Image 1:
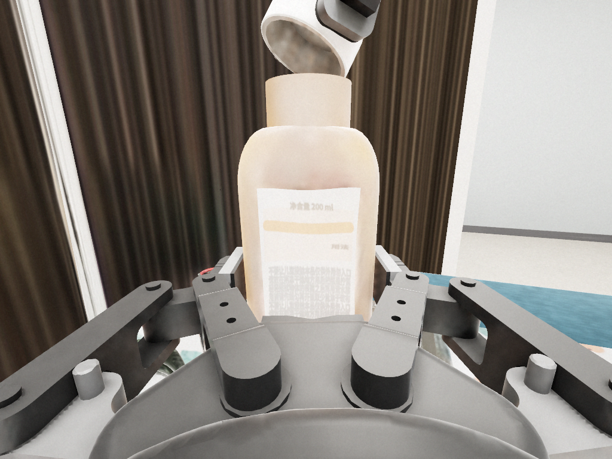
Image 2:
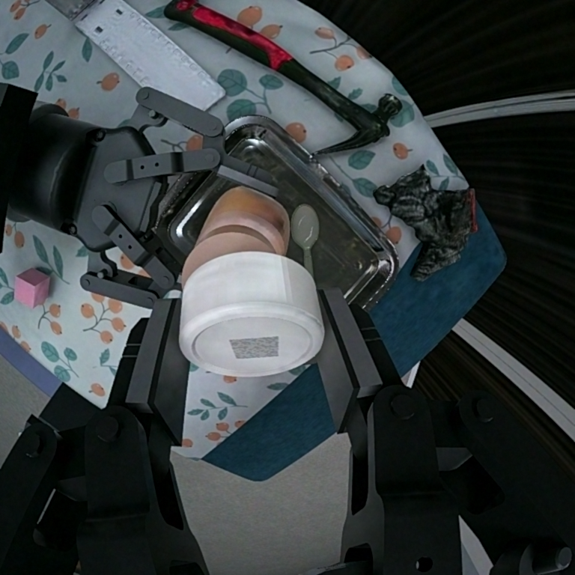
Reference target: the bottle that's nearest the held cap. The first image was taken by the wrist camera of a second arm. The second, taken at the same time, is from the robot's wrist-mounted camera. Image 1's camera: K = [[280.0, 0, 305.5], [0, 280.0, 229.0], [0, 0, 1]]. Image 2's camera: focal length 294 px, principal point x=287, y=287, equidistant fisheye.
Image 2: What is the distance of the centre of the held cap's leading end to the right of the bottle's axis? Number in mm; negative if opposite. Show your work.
Leading end at x=249, y=299, bottle at x=232, y=284
Gap along the axis ≈ 12.7 mm
Pushed straight on, it lands at x=249, y=285
Its miss has a component of 16.4 px right
Scale that way ≈ 2.85 px/mm
Offset = 16.4 / 2.85 = 5.8 mm
Answer: +5.8

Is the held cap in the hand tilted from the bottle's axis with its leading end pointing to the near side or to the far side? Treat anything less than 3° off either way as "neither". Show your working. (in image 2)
If it were straight, the held cap would be seen about 23° from end-on
It's seen about 53° from end-on
Its back end leans 53 - 23 = 30° to the far side, so its leading end points to the near side
Answer: Near side

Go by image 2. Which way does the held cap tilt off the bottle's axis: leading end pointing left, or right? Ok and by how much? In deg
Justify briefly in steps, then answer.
Leading end at x=249, y=299
10 mm back along its center line: x=251, y=326
If it were straight, that would be at x=250, y=312
The difference has a component of 1.9 px right
At about 3.5 px/mm, that's 1.9 / 3.5 = 0.5 mm
Its back end leans asin(0.5 / 10) = 3° that way, so its leading end points left
Answer: 3° left

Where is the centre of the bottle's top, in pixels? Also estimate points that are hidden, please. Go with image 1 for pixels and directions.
x=308, y=84

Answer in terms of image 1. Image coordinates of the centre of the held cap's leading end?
x=303, y=55

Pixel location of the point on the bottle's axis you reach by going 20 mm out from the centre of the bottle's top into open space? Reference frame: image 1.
x=307, y=30

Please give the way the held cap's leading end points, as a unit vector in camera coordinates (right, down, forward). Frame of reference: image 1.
[-0.45, 0.89, 0.03]

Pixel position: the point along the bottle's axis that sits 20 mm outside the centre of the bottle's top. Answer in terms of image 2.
x=230, y=308

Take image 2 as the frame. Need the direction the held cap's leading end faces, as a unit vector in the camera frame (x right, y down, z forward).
[-0.12, -0.77, 0.63]

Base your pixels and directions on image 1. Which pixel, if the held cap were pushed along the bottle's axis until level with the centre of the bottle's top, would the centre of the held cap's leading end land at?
x=303, y=87

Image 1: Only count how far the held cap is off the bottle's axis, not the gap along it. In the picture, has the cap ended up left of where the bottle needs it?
Yes

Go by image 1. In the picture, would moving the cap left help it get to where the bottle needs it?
No
